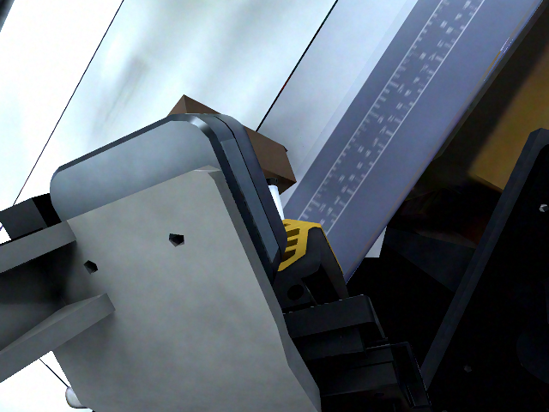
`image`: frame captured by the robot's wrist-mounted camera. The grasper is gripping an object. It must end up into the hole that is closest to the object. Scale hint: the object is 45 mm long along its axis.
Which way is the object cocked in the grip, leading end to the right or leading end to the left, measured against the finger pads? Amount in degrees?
Can't tell exactly from this view: probably between 8° left and 32° right. I'd look again from closer, or from another side.

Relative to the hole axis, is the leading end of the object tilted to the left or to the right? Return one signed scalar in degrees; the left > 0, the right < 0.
-6

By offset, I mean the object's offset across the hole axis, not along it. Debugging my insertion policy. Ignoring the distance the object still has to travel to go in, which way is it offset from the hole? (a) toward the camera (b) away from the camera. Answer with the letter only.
a

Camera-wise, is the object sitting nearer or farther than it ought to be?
nearer

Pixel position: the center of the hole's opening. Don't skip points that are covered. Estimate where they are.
(268, 183)

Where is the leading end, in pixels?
(270, 188)

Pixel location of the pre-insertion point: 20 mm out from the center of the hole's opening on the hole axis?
(277, 209)

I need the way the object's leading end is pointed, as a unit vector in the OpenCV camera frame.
[-0.15, -0.86, 0.49]

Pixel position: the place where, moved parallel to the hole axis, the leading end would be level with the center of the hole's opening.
(267, 179)
